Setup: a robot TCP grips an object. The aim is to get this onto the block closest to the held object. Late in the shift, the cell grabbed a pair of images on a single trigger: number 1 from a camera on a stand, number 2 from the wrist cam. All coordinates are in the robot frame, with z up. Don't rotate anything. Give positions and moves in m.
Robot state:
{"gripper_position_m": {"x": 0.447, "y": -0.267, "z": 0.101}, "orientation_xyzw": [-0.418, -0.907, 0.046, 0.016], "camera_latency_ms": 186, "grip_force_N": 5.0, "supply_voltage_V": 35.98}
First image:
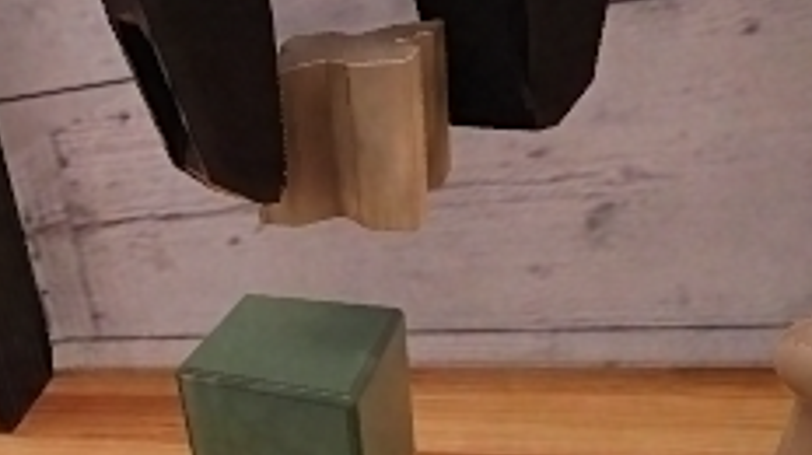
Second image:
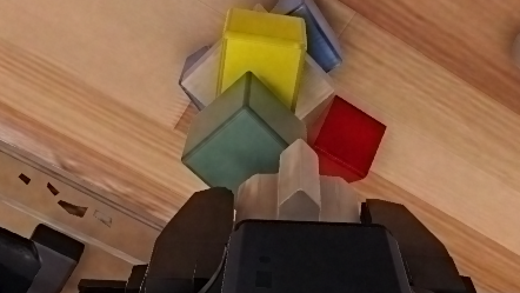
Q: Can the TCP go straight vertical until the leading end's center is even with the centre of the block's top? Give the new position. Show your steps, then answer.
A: Now at {"x": 0.447, "y": -0.267, "z": 0.101}
Move by {"x": 0.000, "y": 0.000, "z": -0.019}
x: 0.447 + 0.000 = 0.447
y: -0.267 + 0.000 = -0.267
z: 0.101 - 0.019 = 0.082
So: {"x": 0.447, "y": -0.267, "z": 0.082}
